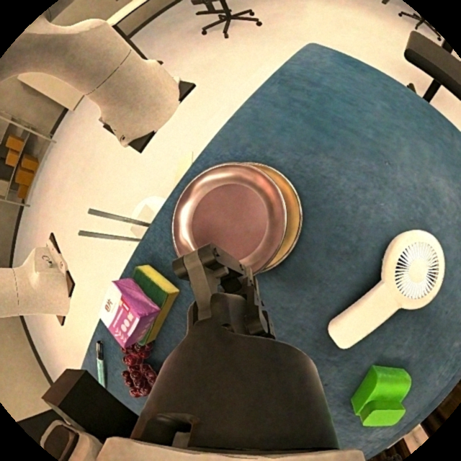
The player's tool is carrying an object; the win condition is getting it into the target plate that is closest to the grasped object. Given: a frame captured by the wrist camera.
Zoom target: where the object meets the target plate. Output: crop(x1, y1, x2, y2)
crop(140, 120, 360, 340)
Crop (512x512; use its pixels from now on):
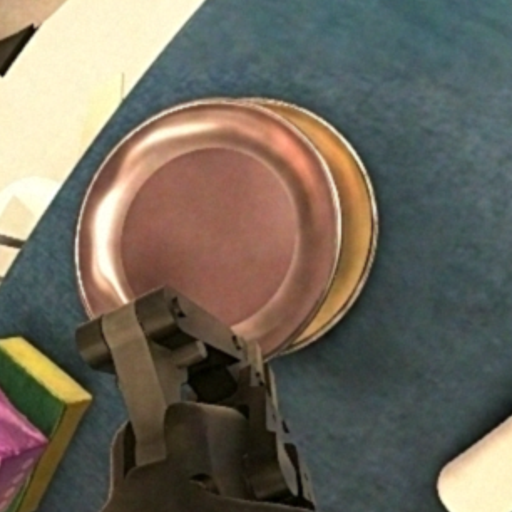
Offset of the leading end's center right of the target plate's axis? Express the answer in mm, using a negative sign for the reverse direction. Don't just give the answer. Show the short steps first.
Leading end at (202, 236), target plate at (238, 222)
Gap along the axis ≈ 8.4 mm
Pushed straight in, it lands at (207, 239)
Its miss has a component of 30.6 px left
Scale that way ≈ 1.89 px/mm
Offset = 30.6 / 1.89 = 16.2 mm
So: -16.2
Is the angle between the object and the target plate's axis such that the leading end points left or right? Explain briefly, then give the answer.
Leading end at (202, 236)
10 mm back along its center line: (195, 232)
If it were straight, that would be at (196, 233)
The difference has a component of 1.1 px left
At about 1.99 px/mm, that's 1.1 / 1.99 = 0.6 mm
Its back end leans asin(0.6 / 10) = 3° that way, so its leading end points right
So: right
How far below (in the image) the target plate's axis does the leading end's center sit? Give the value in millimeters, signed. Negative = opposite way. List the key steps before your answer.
Leading end at (202, 236), target plate at (238, 222)
Gap along the axis ≈ 8.4 mm
Pushed straight in, it lands at (207, 239)
Its miss has a component of 15.1 px down in the image
Scale that way ≈ 1.93 px/mm
Offset = 15.1 / 1.93 = 7.8 mm
So: +7.8
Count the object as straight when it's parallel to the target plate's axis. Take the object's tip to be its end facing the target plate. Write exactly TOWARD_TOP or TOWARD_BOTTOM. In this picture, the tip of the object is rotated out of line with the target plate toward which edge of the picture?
TOWARD_BOTTOM
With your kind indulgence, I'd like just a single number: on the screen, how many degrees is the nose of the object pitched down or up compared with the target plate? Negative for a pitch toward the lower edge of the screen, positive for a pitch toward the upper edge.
-3°
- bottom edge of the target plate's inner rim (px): (238, 356)
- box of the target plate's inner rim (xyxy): [121, 103, 369, 355]
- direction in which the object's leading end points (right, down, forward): [0.35, 0.16, 0.92]
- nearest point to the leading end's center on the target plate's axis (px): (234, 219)
